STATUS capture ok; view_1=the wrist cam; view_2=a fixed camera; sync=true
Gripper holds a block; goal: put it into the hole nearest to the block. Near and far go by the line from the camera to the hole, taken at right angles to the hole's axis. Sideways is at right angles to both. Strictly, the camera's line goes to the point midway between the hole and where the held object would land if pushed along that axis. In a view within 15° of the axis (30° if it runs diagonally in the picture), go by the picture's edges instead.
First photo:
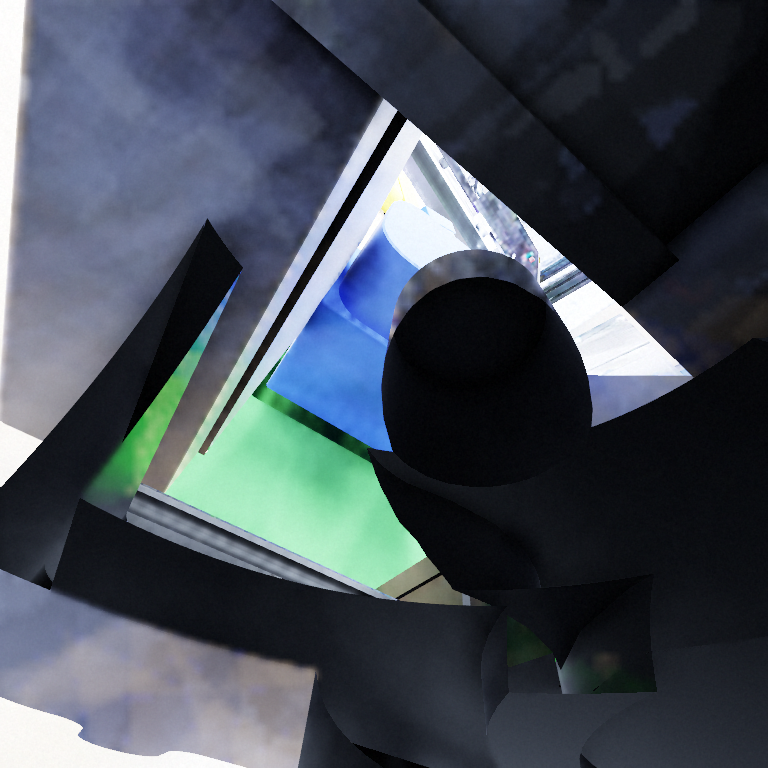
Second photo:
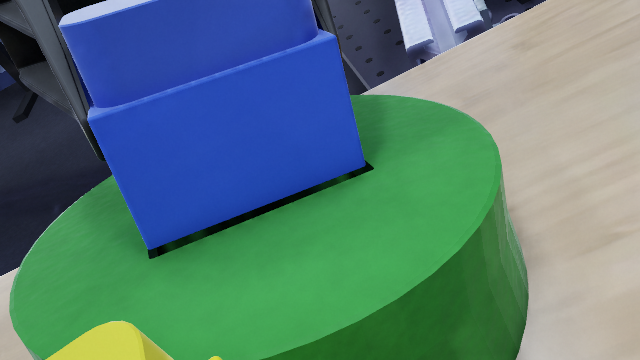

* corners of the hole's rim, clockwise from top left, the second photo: (141, 207), (333, 133), (375, 168), (148, 260)
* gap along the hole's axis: 2.6 mm
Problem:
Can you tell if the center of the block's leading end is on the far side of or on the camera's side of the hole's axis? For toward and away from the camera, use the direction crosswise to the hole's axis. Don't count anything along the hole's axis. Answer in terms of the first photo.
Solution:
far side
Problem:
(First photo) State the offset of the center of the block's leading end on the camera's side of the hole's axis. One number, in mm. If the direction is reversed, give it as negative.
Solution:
-1.8
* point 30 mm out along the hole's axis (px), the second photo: (219, 96)
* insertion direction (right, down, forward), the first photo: [-0.55, 0.51, 0.66]
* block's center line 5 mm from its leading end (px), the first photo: (373, 395)
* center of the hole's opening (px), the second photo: (252, 189)
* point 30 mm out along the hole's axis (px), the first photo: (409, 361)
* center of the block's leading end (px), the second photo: (249, 184)
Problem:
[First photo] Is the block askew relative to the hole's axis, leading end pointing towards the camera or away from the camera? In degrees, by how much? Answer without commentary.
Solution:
1° towards
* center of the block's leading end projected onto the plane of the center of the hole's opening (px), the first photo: (361, 406)
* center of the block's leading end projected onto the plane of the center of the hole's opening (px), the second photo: (251, 192)
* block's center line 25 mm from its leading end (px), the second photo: (222, 107)
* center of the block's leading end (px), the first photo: (365, 402)
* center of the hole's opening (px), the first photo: (359, 408)
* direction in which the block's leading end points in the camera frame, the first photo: [-0.55, 0.53, 0.65]
